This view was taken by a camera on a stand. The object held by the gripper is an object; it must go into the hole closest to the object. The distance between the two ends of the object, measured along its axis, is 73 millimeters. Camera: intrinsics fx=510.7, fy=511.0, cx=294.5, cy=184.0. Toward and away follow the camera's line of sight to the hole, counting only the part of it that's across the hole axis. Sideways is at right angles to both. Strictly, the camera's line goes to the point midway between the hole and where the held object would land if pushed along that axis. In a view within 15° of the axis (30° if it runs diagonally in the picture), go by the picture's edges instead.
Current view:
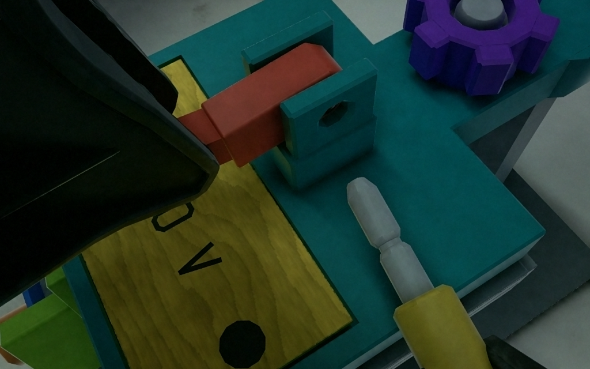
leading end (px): x=354, y=181
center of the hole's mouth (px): x=336, y=117
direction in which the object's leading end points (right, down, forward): [-0.43, -0.85, 0.31]

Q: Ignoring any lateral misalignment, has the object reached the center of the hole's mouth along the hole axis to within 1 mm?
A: no
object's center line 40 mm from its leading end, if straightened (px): x=450, y=311
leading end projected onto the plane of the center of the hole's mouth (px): x=317, y=131

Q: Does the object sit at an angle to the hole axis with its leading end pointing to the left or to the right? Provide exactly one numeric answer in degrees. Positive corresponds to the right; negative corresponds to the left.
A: 7.3

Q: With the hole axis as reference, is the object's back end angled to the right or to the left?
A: left

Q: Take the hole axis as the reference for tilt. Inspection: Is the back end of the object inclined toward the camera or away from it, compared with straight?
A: The back end is inclined 6.2° away from the camera.

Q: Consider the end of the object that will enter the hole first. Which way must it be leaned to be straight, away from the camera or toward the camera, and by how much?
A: Away from the camera, 6.2°
